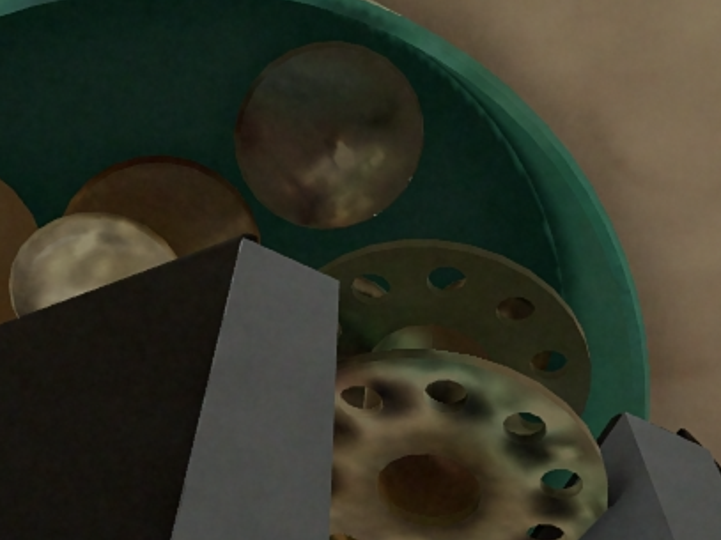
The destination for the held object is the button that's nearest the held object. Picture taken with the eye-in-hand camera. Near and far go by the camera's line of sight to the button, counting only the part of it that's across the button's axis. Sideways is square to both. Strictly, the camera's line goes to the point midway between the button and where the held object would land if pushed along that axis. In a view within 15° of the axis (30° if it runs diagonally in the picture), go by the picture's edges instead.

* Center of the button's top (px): (331, 140)
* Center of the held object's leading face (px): (431, 365)
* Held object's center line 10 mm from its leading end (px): (421, 478)
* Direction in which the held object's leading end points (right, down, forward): [0.11, -0.60, 0.79]
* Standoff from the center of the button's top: 0.0371 m
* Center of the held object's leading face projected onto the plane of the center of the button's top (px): (343, 206)
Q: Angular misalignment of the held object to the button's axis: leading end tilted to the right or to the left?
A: Right
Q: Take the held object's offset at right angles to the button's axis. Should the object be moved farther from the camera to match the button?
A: No
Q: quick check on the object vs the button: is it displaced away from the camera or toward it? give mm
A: away from the camera, 6.1 mm
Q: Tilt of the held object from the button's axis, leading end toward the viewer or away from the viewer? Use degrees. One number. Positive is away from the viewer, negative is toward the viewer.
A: -7.9
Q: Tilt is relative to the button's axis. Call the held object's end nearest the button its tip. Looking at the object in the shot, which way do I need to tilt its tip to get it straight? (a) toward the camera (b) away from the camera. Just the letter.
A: b
